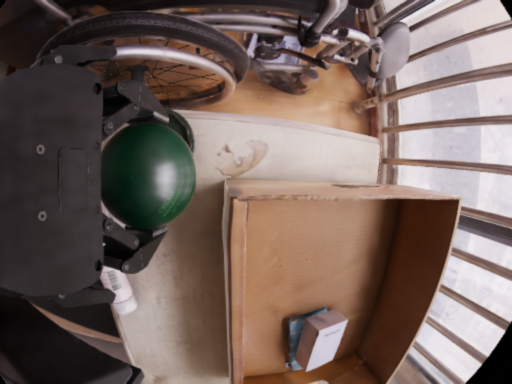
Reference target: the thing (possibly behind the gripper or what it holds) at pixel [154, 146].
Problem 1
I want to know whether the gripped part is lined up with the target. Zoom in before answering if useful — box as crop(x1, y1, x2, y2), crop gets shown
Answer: crop(50, 80, 240, 270)
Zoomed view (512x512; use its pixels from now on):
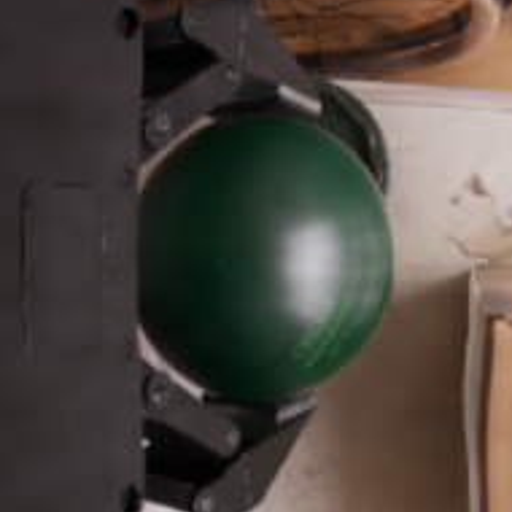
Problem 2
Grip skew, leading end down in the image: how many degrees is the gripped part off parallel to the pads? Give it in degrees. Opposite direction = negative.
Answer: 0.5
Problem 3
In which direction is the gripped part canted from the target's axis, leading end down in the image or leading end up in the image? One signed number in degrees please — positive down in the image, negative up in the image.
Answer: 2.7
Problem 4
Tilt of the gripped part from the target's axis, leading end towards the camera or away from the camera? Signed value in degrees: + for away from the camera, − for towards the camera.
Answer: 2.1
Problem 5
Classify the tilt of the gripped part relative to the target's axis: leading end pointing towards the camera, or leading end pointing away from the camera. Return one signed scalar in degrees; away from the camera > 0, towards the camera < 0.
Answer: 2.1
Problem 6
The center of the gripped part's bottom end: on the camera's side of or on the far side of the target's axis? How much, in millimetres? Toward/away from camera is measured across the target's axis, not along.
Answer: Camera's side, 7 mm
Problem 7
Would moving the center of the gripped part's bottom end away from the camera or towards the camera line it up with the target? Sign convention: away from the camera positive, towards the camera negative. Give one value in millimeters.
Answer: 7
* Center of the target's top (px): [281, 178]
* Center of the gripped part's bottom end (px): [256, 258]
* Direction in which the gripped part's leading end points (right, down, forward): [-0.22, -0.10, 0.97]
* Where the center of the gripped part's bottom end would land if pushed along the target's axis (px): [299, 247]
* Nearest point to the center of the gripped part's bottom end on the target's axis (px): [233, 169]
